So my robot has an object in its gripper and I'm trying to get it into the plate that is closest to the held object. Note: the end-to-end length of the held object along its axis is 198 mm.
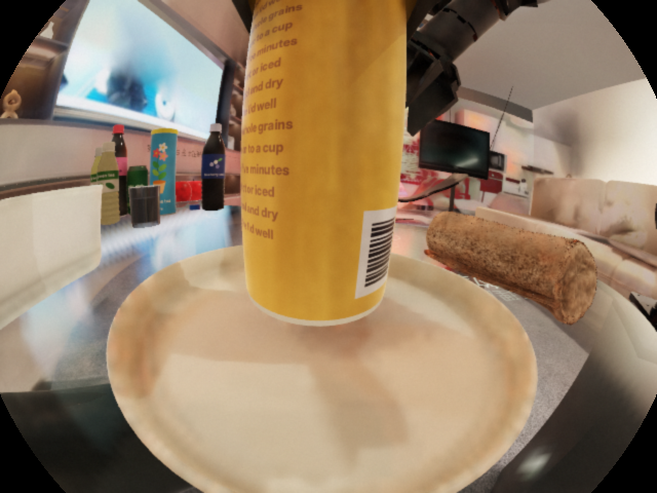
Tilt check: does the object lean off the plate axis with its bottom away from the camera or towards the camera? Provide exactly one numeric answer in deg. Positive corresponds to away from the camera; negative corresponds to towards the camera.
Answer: 5
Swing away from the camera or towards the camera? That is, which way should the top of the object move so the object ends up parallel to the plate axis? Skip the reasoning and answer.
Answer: away
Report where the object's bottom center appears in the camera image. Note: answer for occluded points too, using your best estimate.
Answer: (315,284)
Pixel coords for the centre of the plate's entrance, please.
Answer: (320,292)
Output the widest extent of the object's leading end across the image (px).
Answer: 136 px
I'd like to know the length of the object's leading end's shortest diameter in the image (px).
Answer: 68 px
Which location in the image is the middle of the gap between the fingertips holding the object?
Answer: (326,34)
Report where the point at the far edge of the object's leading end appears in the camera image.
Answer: (317,258)
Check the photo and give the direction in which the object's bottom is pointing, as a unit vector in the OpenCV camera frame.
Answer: [-0.05, 0.94, 0.34]
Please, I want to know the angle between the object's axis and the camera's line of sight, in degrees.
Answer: 61°
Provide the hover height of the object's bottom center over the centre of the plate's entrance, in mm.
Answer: 4.5 mm
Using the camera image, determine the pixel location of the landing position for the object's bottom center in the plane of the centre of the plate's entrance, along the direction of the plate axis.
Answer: (315,292)
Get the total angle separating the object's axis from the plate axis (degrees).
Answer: 5°
